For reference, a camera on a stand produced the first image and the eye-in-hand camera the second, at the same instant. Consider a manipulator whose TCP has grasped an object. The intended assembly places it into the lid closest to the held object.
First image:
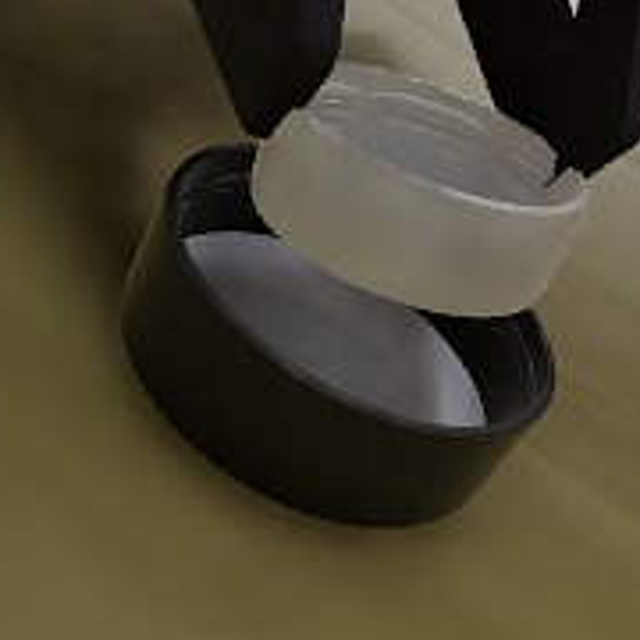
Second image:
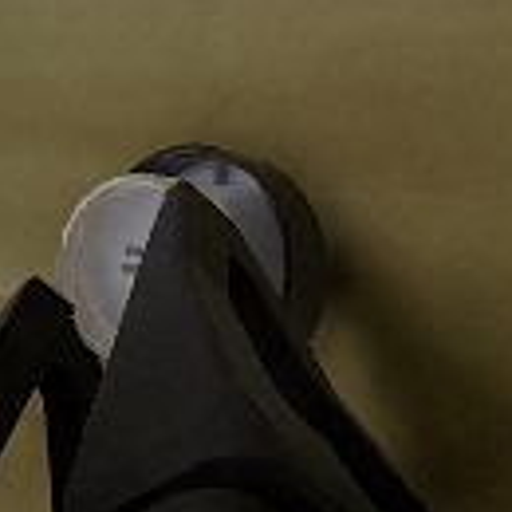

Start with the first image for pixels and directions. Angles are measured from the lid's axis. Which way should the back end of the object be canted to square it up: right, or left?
It should be canted right.

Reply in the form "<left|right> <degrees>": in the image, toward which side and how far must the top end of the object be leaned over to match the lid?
right 9

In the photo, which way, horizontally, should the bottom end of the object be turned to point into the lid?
Left

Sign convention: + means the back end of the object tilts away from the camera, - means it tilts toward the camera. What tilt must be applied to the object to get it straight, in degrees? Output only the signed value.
-2

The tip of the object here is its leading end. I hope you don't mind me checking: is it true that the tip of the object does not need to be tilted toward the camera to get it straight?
Yes

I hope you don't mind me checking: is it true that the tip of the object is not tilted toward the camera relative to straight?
No
